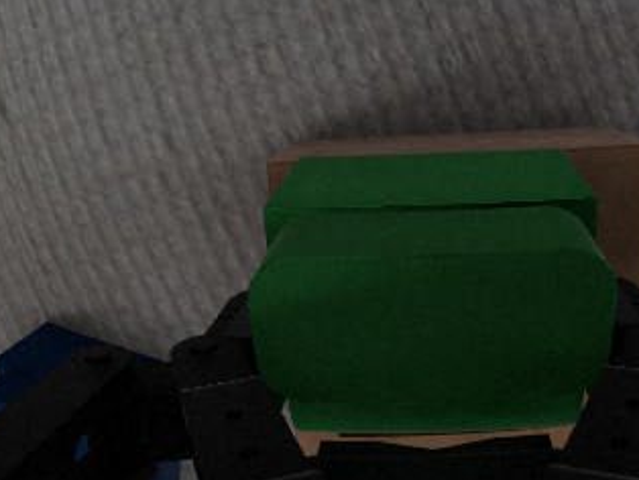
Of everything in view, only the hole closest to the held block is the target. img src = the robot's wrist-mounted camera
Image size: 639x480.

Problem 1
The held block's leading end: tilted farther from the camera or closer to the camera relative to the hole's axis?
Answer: Closer

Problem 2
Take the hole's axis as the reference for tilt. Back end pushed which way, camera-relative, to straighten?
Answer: Toward the camera.

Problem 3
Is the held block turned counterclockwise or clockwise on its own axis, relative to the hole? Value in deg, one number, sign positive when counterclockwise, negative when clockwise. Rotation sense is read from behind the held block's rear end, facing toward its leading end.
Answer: -1

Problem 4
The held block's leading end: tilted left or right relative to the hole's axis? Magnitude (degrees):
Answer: Right, 1°

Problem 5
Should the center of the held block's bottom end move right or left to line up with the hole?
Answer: Right

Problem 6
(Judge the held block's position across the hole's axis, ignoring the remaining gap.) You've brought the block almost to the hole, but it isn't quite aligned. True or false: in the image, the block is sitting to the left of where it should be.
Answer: True

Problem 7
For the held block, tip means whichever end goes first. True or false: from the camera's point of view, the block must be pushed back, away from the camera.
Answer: True

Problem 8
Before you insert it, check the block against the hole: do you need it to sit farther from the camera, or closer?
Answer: Farther
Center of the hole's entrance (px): (451, 332)
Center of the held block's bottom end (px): (433, 273)
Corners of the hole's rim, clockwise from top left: (319, 219), (573, 206), (567, 425), (338, 437)
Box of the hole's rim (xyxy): [319, 206, 573, 437]
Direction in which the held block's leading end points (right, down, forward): [0.05, -0.19, 0.98]
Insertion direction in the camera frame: [0.03, -0.07, 1.00]
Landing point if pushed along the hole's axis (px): (433, 264)
